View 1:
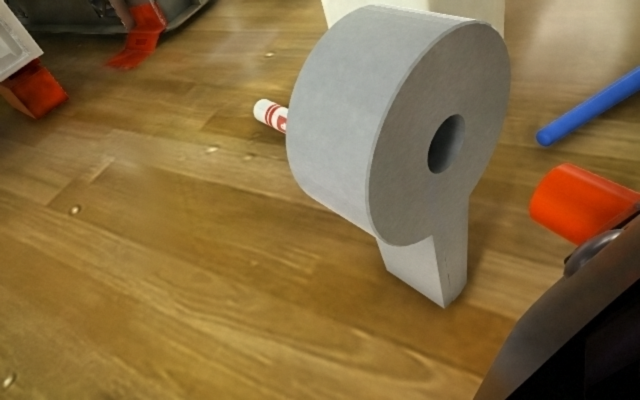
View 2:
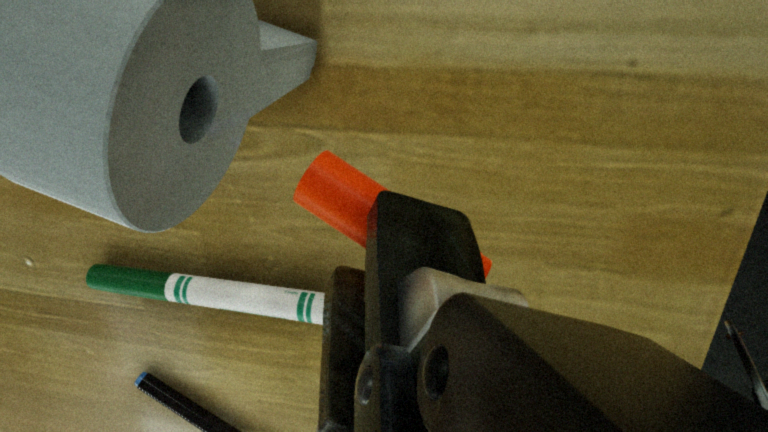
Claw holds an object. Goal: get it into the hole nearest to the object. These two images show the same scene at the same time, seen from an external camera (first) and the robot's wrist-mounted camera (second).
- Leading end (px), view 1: [551, 193]
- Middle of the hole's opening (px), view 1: [447, 144]
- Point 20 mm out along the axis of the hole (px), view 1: [516, 171]
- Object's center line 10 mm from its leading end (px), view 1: [595, 214]
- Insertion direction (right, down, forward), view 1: [-0.66, -0.41, 0.63]
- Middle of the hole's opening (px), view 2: [199, 110]
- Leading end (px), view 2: [310, 175]
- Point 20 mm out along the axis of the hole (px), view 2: [276, 138]
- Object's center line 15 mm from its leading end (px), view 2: [363, 210]
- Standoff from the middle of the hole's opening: 30.9 mm
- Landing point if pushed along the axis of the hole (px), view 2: [191, 130]
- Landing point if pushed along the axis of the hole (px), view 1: [436, 146]
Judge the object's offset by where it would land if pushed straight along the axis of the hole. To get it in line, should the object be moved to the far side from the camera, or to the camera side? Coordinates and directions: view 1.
To the far side from the camera, 5.1 mm.
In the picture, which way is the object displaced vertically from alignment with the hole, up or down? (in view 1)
Down
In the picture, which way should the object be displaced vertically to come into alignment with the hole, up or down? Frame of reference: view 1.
Up
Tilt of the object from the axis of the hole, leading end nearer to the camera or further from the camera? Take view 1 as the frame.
Further
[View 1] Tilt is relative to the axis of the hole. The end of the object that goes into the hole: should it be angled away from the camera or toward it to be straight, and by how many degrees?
Toward the camera, 11.8°
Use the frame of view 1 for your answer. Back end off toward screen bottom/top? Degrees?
Toward screen bottom, 4.4°
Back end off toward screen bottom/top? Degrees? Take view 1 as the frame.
Toward screen bottom, 4.4°
